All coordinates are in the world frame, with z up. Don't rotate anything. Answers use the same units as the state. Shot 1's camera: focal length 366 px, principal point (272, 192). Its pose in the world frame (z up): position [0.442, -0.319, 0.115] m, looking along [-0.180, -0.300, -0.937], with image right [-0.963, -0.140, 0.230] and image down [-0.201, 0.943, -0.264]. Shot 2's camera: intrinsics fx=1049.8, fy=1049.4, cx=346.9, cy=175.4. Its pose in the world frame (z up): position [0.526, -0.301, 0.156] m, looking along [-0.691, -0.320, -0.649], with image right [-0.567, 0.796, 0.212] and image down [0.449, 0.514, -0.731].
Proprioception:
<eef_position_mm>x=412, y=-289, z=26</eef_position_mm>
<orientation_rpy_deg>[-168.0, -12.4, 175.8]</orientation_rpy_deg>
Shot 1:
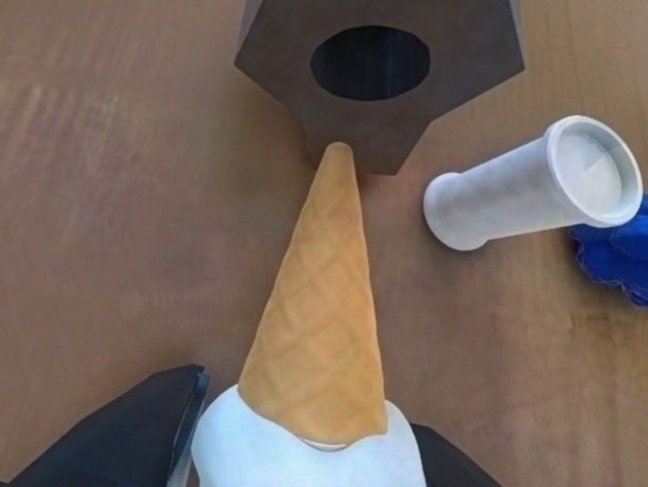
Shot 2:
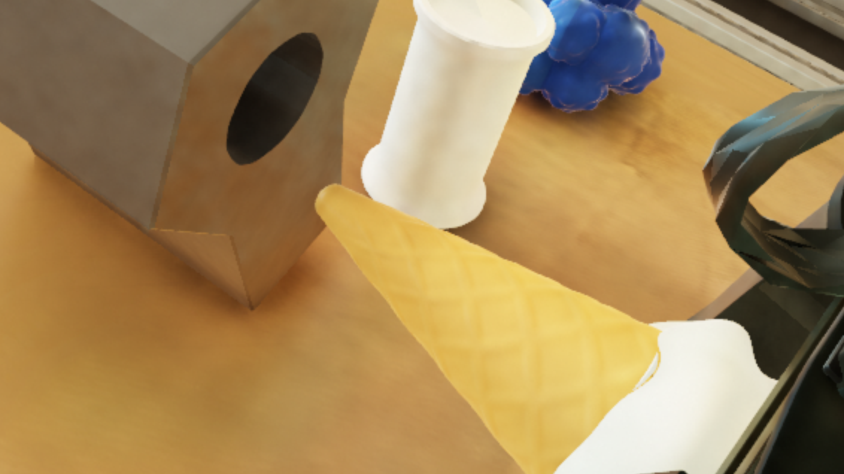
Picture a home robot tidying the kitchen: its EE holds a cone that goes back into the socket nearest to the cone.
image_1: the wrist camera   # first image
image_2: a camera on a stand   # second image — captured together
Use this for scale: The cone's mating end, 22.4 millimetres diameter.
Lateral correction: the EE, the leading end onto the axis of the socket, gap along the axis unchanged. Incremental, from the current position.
x=0, y=0, z=11
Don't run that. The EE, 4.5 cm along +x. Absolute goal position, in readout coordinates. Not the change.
x=457, y=-289, z=26
